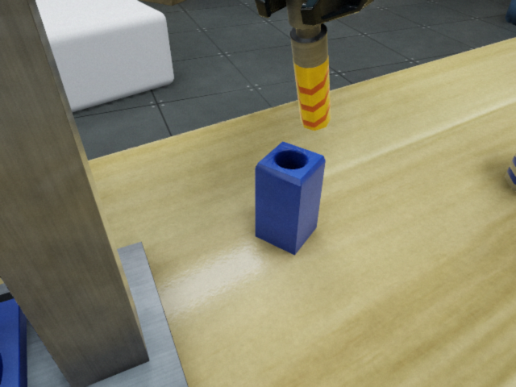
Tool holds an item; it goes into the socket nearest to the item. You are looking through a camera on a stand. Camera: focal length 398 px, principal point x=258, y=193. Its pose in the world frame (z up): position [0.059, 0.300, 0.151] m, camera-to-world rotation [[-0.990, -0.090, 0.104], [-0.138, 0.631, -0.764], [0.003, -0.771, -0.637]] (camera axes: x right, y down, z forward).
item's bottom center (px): x=315, y=120
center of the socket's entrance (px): x=291, y=158
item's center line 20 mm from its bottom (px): x=312, y=82
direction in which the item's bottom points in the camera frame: [0.17, 0.55, 0.82]
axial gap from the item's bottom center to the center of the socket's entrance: 22.7 mm
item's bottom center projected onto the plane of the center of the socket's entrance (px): x=310, y=165
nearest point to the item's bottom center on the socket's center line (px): x=294, y=114
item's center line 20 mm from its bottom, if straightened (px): x=320, y=73
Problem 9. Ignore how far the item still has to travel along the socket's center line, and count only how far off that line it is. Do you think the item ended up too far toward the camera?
Yes
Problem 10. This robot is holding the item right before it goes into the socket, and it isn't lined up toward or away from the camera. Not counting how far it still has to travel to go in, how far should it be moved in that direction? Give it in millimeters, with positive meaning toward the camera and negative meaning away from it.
-3.8 mm
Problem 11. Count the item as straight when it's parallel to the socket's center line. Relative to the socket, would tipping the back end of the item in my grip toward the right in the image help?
Yes
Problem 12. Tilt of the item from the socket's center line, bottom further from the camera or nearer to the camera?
further
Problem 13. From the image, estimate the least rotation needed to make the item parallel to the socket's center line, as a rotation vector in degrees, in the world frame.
[17, -8, 0]
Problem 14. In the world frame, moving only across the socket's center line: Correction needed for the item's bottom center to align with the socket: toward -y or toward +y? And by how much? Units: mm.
3.7 mm -y
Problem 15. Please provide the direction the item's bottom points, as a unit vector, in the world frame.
[-0.14, -0.30, -0.94]
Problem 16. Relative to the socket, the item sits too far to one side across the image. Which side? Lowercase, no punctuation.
right
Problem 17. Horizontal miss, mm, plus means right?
9.0 mm
